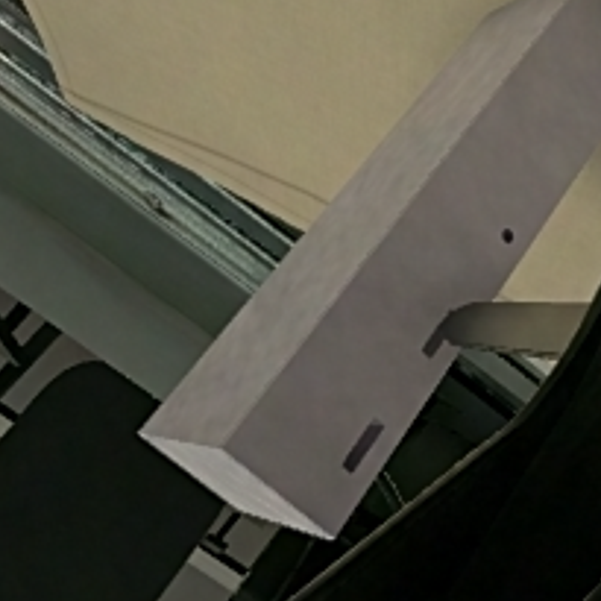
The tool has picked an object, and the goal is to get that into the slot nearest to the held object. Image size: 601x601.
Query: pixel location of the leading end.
(447, 322)
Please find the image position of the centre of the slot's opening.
(440, 333)
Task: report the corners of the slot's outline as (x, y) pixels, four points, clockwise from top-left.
(450, 307), (459, 318), (430, 360), (420, 350)
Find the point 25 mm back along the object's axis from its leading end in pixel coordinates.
(552, 330)
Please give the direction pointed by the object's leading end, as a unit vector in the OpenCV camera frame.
[-0.60, -0.10, 0.79]
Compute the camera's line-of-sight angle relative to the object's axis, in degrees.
35 degrees
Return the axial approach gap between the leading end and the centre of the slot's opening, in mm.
6 mm
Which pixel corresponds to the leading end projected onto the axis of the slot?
(461, 332)
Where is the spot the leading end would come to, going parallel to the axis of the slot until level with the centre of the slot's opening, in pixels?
(426, 323)
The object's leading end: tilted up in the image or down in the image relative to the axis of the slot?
Up
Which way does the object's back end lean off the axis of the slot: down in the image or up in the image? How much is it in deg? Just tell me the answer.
Down, 5 degrees
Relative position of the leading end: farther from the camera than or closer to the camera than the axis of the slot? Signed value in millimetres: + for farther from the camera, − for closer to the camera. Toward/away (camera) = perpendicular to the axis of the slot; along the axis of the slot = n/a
-3
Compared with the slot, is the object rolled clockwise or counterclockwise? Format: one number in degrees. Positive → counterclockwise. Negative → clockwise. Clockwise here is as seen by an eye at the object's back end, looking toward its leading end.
-1
